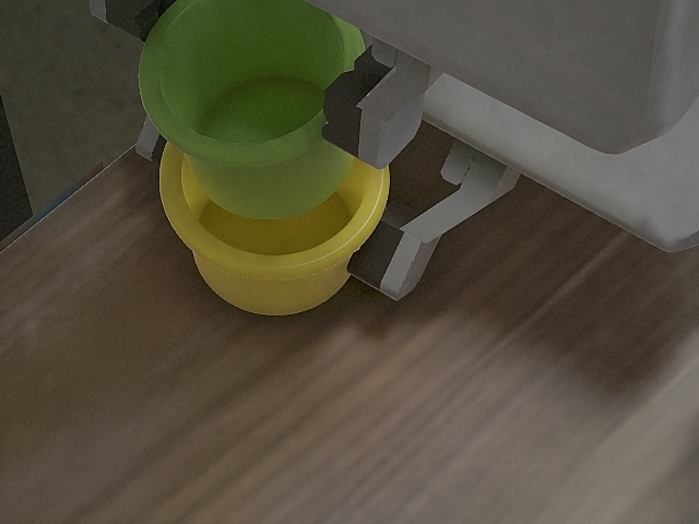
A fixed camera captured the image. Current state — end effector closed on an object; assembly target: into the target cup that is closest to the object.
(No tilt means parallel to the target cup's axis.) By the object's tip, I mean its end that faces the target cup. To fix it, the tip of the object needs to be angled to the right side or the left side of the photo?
It needs to be angled to the left side.

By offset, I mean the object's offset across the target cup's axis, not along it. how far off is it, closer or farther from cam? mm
farther, 4.0 mm

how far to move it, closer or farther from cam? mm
closer, 4.0 mm
